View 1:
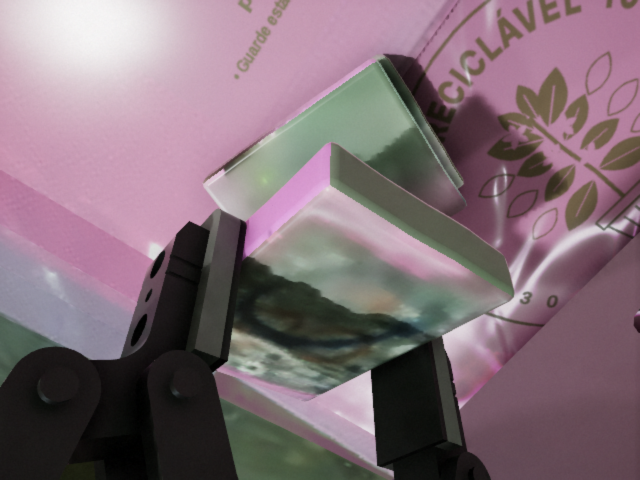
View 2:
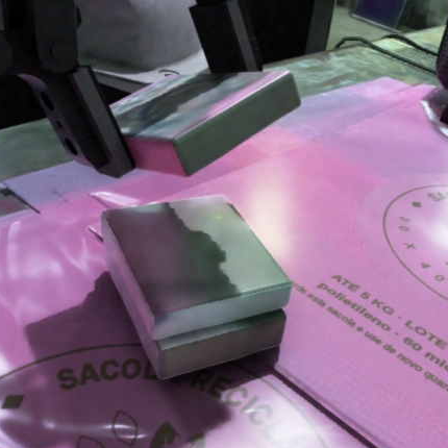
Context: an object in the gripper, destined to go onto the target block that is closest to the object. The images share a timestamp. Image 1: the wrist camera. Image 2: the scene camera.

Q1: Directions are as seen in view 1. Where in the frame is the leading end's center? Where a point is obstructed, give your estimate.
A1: (316, 280)
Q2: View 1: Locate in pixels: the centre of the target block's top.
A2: (334, 196)
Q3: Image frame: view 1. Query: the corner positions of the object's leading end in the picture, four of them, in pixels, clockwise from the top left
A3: (155, 304), (329, 133), (508, 251), (308, 364)
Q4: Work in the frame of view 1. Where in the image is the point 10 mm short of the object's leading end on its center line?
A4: (314, 312)
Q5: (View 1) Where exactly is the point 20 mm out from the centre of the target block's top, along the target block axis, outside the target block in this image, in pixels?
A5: (336, 215)
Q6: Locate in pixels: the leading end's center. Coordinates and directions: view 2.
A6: (184, 134)
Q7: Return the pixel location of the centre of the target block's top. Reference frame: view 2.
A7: (194, 244)
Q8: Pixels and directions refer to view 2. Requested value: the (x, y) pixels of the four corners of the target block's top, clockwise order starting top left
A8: (99, 208), (224, 192), (296, 282), (153, 316)
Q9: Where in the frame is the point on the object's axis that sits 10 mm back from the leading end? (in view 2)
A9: (174, 110)
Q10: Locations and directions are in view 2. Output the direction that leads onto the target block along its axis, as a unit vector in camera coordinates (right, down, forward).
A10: [-0.19, 0.79, 0.58]
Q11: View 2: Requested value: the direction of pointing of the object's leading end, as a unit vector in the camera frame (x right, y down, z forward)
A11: [0.28, 0.81, 0.51]
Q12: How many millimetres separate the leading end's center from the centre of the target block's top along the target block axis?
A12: 46.9 mm
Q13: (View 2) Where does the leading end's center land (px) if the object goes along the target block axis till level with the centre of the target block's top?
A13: (177, 232)
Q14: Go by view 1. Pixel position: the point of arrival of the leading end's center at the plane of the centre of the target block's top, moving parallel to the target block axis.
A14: (317, 219)
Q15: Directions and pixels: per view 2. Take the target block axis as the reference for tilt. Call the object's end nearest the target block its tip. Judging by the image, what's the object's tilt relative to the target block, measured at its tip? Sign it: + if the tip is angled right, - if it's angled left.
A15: 26.6°
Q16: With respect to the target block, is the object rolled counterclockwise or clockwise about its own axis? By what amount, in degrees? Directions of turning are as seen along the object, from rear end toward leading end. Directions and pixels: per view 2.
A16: counterclockwise, 16.4 deg
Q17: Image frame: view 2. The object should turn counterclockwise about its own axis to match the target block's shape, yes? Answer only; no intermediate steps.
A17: no
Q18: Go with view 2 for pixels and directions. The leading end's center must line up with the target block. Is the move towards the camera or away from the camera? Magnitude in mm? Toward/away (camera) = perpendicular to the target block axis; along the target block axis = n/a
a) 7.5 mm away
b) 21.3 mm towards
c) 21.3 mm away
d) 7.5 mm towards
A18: d
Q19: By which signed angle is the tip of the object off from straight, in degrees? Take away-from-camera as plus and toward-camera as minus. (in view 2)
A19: -7.9°
